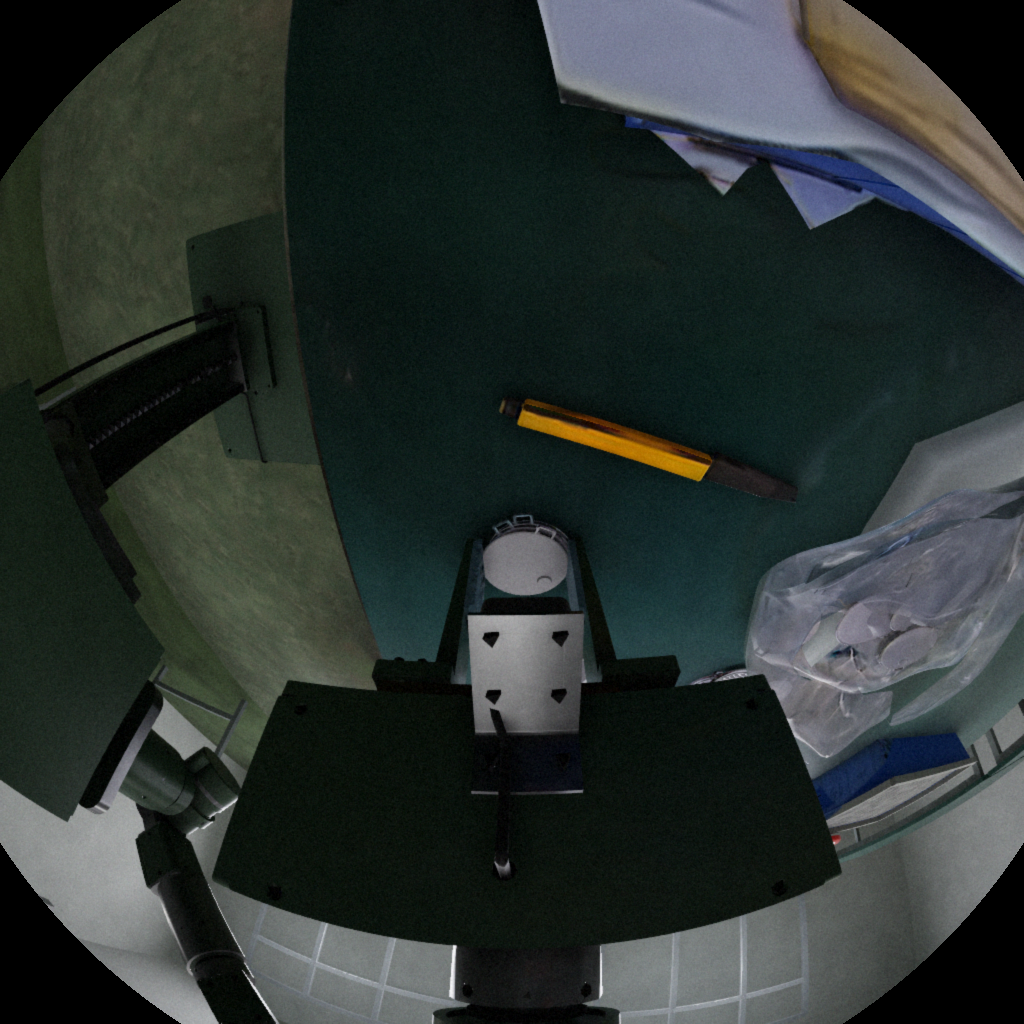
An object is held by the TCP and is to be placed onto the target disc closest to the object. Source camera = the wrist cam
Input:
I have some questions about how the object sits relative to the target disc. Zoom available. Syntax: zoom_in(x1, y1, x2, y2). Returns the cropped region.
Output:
zoom_in(460, 460, 630, 630)
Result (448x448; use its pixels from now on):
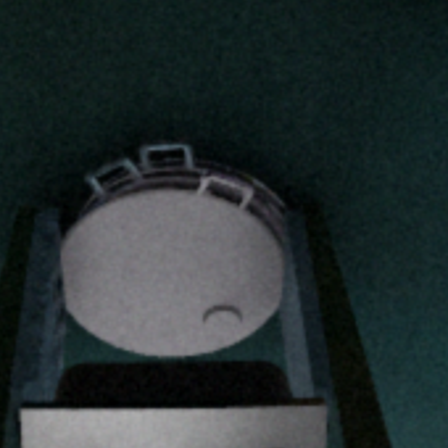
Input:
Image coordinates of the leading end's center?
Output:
[175, 265]
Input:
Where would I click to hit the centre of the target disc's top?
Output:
[176, 255]
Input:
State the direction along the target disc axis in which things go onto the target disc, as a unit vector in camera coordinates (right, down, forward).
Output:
[0.12, -0.57, 0.81]
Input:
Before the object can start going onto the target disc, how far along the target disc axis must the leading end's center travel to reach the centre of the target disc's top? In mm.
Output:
2.8 mm
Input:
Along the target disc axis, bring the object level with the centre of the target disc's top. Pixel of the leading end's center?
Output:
[177, 255]
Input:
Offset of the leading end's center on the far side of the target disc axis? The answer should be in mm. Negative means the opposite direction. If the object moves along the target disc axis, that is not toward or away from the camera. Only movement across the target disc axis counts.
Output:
0.0
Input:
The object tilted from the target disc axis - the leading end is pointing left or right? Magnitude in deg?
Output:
Left, 5°
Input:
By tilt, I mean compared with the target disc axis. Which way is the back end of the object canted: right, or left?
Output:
It's canted right.
